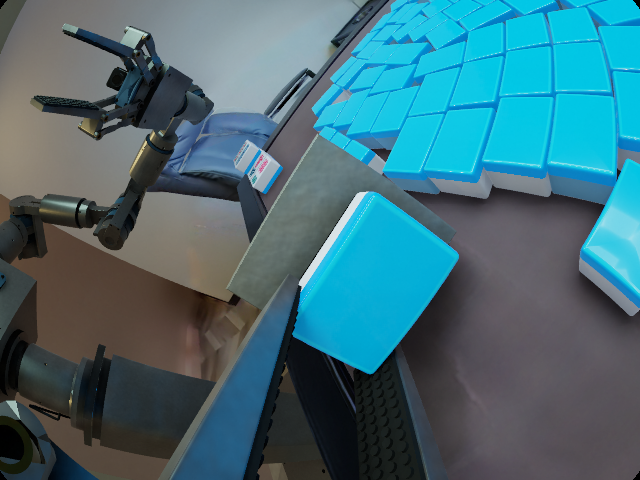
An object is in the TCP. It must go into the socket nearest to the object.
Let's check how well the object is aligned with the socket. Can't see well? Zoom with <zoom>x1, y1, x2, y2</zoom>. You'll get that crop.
<zoom>210, 80, 520, 390</zoom>
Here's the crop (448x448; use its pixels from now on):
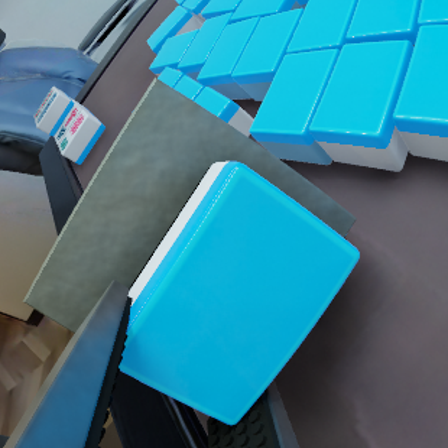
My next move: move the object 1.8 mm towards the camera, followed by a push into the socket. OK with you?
Not yet. That move goes the wrong way. Tilt the object's rear end 5° left and 2° away from the camera, pivoting on its leading end. Move the object 1.8 mm away from the camera. Then guide it straight in.
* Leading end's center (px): [218, 278]
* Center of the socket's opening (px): [216, 275]
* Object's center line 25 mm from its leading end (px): [239, 311]
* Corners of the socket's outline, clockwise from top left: [213, 160], [319, 234], [216, 370], [113, 312]
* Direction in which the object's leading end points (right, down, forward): [-0.03, -0.16, 0.99]
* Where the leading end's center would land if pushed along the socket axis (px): [215, 269]
